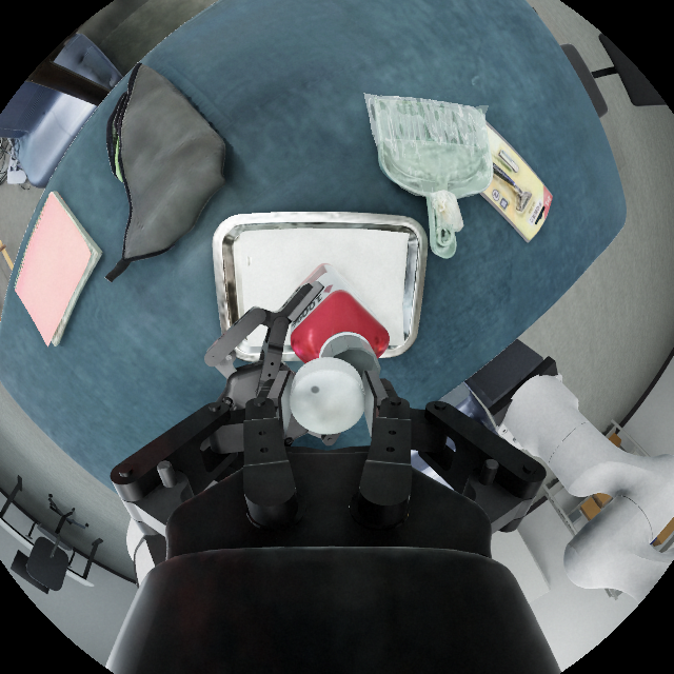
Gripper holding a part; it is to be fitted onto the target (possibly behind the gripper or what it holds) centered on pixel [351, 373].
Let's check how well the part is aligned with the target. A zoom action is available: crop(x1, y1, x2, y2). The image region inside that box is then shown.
crop(210, 300, 400, 490)
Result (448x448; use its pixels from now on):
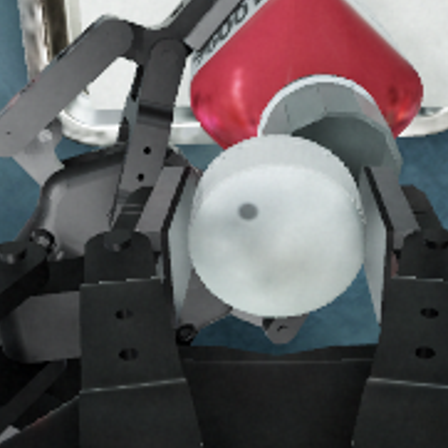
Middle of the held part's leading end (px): [276, 210]
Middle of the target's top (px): [333, 174]
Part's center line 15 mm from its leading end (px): [277, 242]
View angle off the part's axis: 29°
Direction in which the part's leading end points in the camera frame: [-0.05, -0.31, 0.95]
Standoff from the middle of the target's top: 3.9 mm
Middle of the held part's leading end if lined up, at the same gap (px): [336, 182]
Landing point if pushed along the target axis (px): [275, 201]
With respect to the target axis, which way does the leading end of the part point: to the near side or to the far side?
Far side
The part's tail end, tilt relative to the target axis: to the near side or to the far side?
Near side
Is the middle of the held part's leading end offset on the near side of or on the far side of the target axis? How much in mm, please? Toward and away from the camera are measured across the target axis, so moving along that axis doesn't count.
Far side, 4.2 mm
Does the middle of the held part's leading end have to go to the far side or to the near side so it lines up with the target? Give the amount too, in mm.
Near side, 4.2 mm
